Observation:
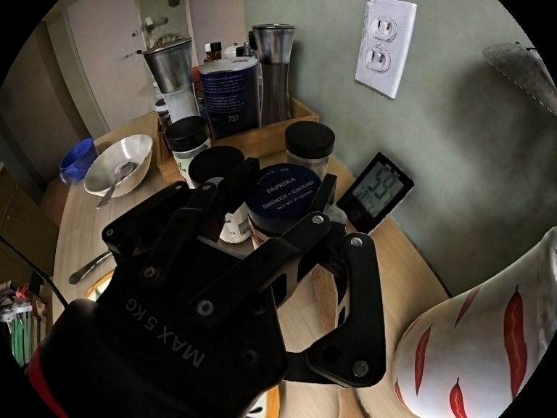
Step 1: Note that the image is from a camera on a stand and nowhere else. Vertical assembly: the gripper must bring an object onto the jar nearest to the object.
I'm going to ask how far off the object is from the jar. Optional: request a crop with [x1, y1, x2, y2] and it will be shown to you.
[240, 160, 360, 280]
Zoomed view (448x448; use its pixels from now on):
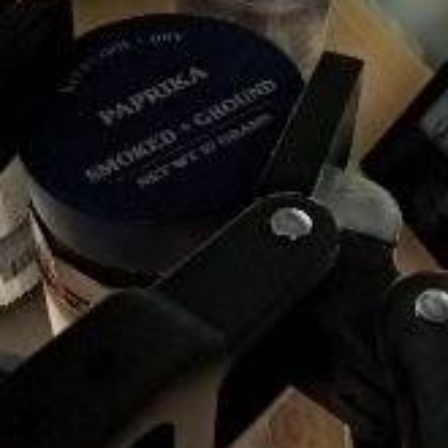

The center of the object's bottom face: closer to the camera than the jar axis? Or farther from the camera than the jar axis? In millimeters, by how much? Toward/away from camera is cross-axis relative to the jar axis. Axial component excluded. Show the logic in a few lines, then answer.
Lower end at (166, 155), jar at (149, 186)
Gap along the axis ≈ 5.8 mm
Pushed straight on, it lands at (166, 175)
Its miss has a component of 12.0 px farther from the camera
Scale that way ≈ 4.38 px/mm
Offset = 12.0 / 4.38 = 2.7 mm
Answer: 2.7 mm farther

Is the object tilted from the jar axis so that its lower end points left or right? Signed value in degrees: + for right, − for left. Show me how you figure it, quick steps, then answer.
Lower end at (166, 155)
10 mm back along its center line: (162, 116)
If it were straight, that would be at (168, 118)
The difference has a component of 5.5 px left
At about 5.97 px/mm, that's 5.5 / 5.97 = 0.9 mm
Its top leans asin(0.9 / 10) = 5° that way, so its lower end points right
Answer: 5

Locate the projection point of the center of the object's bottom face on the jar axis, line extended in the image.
(149, 167)
